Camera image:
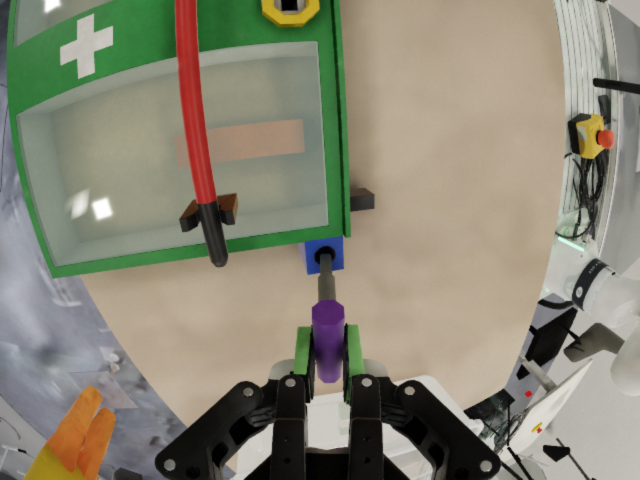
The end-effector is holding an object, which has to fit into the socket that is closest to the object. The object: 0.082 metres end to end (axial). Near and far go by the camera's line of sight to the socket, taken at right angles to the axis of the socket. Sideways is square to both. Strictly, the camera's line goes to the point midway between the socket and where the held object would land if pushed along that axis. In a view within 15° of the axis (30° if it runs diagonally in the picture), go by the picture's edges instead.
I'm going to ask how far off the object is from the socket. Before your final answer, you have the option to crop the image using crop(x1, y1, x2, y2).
crop(270, 220, 370, 320)
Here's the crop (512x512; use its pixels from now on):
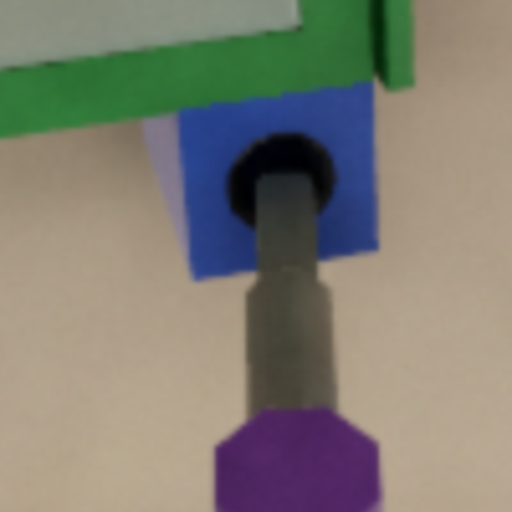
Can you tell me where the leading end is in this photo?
(284, 187)
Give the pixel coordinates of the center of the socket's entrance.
(281, 183)
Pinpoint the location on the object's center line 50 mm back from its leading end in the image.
(294, 477)
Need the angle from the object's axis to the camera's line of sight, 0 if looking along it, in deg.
43°
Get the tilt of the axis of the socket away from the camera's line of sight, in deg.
30°
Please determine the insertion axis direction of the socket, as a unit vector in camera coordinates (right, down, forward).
[-0.21, -0.40, 0.89]
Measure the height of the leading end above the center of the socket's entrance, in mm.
1.9 mm
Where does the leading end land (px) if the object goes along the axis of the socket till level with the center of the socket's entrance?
(281, 182)
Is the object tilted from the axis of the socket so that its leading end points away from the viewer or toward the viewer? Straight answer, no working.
Toward
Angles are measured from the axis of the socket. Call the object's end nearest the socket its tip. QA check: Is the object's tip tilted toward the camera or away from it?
The tip is tilted 10° toward the camera.
